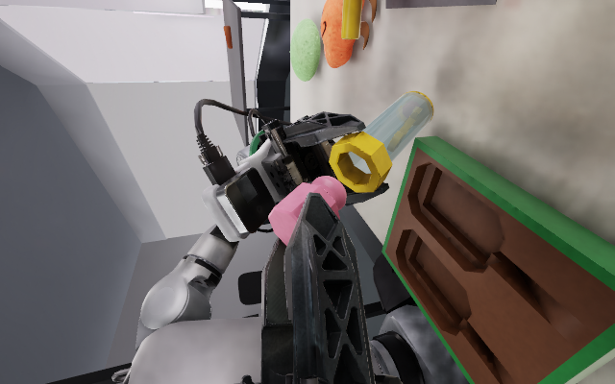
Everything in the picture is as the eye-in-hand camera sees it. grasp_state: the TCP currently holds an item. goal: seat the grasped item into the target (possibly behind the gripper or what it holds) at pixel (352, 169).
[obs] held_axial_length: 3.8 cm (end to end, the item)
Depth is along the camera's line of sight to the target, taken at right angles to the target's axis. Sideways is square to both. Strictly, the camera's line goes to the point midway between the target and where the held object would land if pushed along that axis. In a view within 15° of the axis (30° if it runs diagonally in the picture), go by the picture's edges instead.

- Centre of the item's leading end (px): [332, 189]
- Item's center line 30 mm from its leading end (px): [299, 222]
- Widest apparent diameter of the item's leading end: 35 px
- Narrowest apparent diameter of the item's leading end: 22 px
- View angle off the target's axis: 50.8°
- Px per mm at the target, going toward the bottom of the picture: 1.6
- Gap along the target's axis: 22.0 mm
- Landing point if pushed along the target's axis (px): [354, 168]
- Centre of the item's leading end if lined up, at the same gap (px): [331, 190]
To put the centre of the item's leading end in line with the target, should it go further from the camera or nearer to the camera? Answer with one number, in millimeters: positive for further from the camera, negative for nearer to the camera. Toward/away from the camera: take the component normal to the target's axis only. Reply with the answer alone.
+1.6
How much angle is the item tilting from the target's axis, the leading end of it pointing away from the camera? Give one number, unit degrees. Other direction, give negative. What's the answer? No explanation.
+6.3
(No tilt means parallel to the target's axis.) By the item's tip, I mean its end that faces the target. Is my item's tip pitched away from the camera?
Yes.
